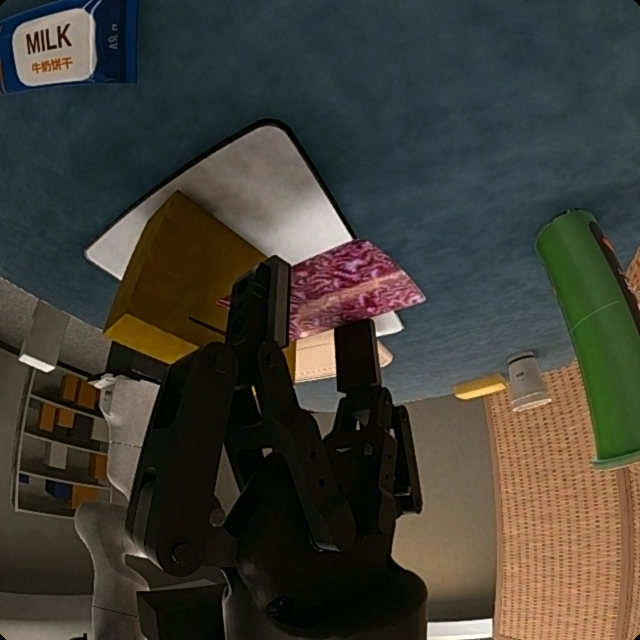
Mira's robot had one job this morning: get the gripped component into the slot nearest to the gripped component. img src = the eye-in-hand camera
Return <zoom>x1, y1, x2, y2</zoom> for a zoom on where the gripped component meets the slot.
<zoom>150, 150, 530, 530</zoom>
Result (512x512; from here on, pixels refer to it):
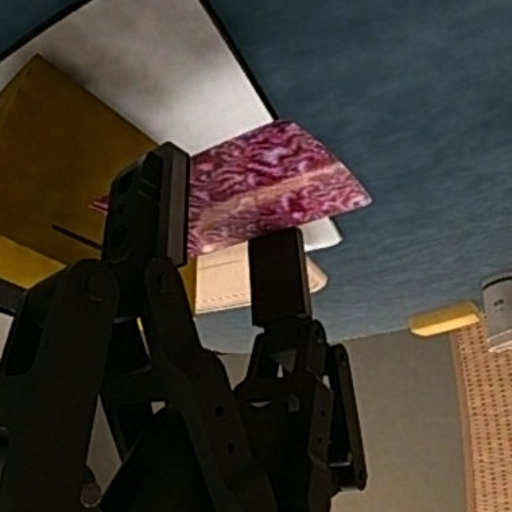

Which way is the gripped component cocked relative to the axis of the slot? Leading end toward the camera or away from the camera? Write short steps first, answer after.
Leading end at [142, 233]
50 mm back along its center line: [237, 197]
If it were straight, that would be at [243, 192]
The difference has a component of 7.2 px toward the camera
At about 1.34 px/mm, that's 7.2 / 1.34 = 5.4 mm
Its rear end leans asin(5.4 / 50) = 6° that way, so its leading end points away from the camera
Answer: away

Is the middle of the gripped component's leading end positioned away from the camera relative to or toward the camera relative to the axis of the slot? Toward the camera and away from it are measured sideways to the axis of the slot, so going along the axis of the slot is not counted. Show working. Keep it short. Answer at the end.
Leading end at [142, 233], slot at [103, 249]
Gap along the axis ≈ 28.8 mm
Pushed straight in, it lands at [99, 250]
Its miss has a component of 4.6 px toward the camera
Scale that way ≈ 1.59 px/mm
Offset = 4.6 / 1.59 = 2.9 mm
Answer: toward

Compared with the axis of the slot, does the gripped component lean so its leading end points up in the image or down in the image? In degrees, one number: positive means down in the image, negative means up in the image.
-1

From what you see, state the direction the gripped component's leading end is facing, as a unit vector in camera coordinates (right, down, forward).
[-0.77, 0.24, 0.59]

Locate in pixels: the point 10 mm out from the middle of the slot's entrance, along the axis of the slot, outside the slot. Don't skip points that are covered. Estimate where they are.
[117, 243]

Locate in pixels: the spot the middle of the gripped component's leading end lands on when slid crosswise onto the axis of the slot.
[146, 231]
